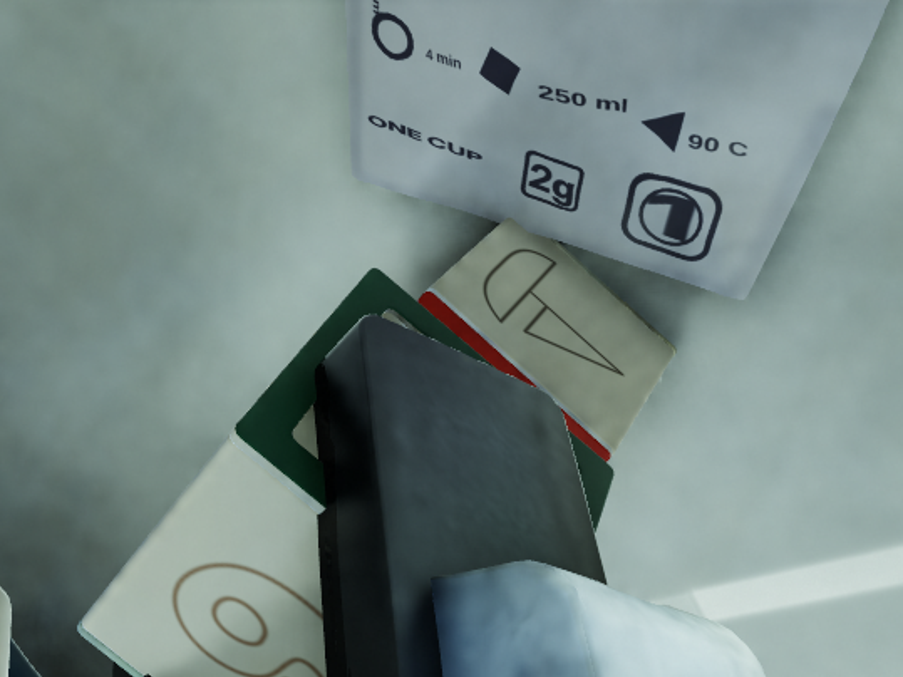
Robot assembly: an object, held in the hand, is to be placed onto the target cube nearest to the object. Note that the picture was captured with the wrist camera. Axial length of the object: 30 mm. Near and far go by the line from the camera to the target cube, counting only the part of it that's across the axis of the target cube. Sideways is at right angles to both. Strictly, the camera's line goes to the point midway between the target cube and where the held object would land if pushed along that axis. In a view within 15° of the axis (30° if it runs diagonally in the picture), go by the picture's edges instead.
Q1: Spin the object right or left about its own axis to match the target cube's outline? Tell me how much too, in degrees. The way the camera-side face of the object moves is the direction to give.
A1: Left, 1.5°
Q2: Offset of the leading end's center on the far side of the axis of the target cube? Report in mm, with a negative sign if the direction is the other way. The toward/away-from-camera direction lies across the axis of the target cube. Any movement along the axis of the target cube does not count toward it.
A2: -14.6
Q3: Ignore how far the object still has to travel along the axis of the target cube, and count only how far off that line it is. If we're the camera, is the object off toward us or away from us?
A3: toward us
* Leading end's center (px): (405, 460)
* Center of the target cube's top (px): (451, 442)
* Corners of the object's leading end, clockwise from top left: (374, 264), (617, 470), (431, 623), (222, 452)
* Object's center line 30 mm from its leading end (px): (287, 655)
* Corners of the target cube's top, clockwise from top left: (425, 286), (614, 456), (473, 579), (309, 430)
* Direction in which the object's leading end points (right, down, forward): [0.36, -0.53, 0.77]
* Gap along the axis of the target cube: 25.9 mm
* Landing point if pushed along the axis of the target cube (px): (497, 353)
